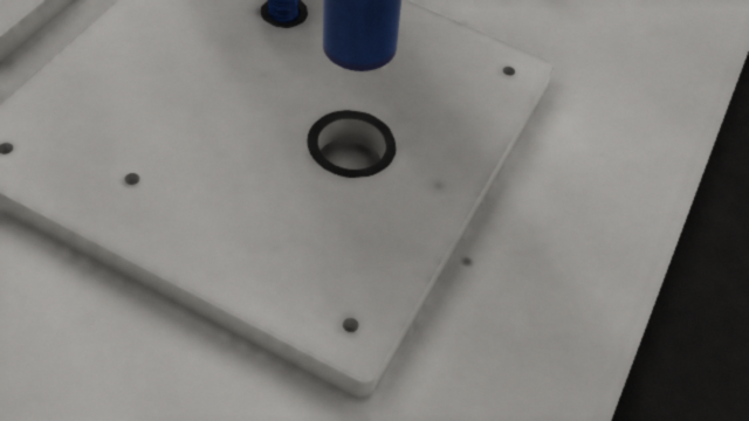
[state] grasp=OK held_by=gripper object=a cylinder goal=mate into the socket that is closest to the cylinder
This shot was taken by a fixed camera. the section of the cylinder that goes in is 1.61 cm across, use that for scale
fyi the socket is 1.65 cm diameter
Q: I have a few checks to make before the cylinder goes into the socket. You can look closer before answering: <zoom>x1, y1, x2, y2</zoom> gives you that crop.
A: <zoom>220, 0, 470, 250</zoom>
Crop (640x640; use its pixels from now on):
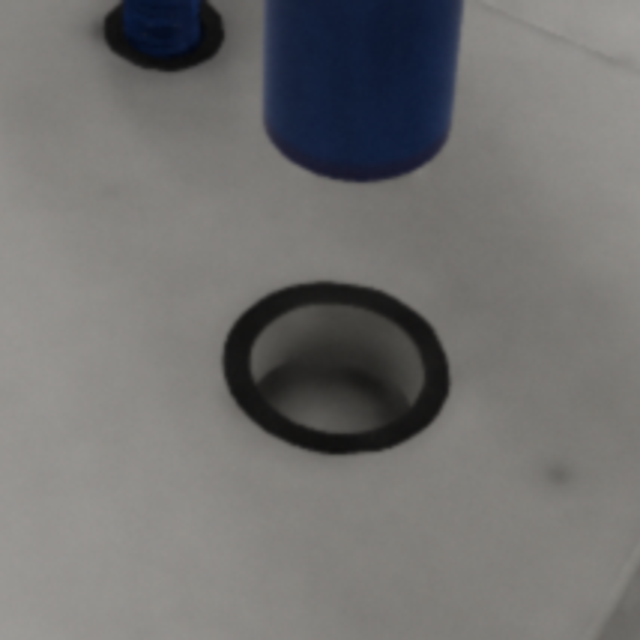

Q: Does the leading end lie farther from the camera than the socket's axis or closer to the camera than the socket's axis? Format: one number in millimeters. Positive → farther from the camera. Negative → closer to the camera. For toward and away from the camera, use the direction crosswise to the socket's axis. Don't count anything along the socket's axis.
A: -0.8

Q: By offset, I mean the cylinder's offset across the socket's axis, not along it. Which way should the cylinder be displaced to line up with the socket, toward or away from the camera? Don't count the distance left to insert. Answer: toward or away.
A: away

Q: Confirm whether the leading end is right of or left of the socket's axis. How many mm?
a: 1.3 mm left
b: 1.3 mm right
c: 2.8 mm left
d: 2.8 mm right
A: a

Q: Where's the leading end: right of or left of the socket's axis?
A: left

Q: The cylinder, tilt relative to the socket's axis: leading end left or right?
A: right

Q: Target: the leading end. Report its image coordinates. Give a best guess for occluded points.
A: [356, 119]

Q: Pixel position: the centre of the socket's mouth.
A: [337, 365]

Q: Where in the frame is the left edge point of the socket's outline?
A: [250, 353]

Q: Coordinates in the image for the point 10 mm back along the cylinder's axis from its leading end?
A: [361, 26]

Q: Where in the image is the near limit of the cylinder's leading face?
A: [347, 186]

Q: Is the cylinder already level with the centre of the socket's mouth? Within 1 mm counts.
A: no

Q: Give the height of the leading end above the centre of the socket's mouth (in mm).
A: 32.2

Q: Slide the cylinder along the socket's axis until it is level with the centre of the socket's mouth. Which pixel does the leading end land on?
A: [323, 370]
